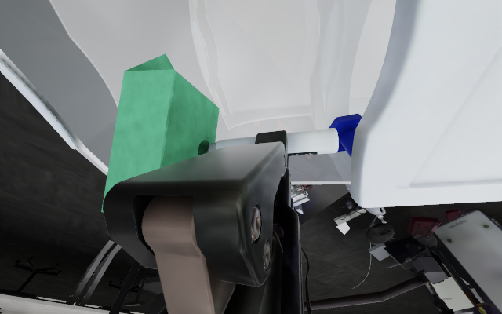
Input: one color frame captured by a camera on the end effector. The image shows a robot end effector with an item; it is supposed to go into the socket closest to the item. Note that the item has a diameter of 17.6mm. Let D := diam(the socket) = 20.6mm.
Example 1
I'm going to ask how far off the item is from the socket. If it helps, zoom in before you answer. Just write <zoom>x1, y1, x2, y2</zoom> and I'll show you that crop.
<zoom>140, 90, 240, 190</zoom>
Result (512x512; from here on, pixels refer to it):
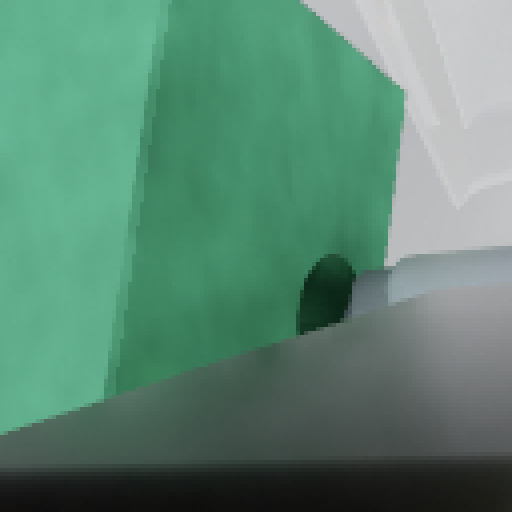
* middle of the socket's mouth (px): [331, 316]
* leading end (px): [346, 315]
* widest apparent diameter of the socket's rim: 124 px
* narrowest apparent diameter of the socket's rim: 62 px
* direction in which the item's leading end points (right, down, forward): [-0.95, 0.07, 0.29]
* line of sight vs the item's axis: 59°
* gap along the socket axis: 1.6 mm
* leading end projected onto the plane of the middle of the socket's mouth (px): [338, 314]

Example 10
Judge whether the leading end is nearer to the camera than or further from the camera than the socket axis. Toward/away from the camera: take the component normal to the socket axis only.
further

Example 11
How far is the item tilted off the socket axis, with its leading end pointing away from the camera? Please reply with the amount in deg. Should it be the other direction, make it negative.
3

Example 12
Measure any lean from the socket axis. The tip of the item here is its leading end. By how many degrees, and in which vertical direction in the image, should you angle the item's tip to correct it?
9° up
